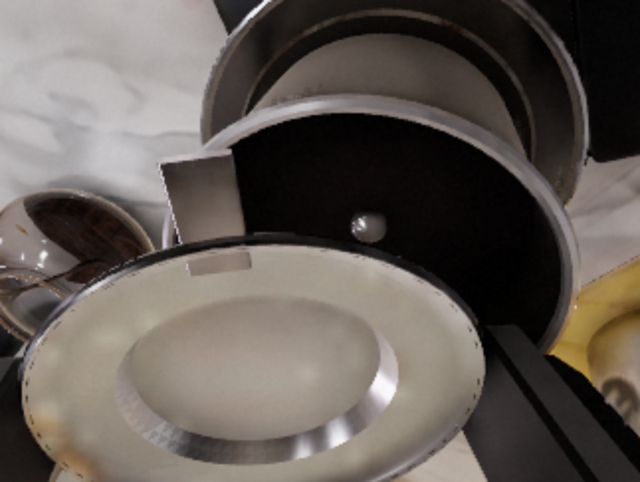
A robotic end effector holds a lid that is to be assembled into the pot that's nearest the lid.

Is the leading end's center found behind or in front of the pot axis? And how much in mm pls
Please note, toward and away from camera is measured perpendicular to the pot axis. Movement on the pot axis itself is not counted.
behind, 8.0 mm

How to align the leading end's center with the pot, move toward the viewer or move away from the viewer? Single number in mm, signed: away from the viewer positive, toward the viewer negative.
-8.0

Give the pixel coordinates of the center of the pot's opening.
[352, 293]

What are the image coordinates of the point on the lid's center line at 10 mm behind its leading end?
[259, 417]

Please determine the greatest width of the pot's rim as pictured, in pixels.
394 px

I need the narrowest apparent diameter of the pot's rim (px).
291 px

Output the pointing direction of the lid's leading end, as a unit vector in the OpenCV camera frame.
[-0.08, -0.64, 0.77]

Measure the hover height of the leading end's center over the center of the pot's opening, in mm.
15.5 mm

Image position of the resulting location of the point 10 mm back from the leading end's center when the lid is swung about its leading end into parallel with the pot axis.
[240, 415]

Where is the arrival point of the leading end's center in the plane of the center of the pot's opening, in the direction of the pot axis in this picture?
[278, 303]
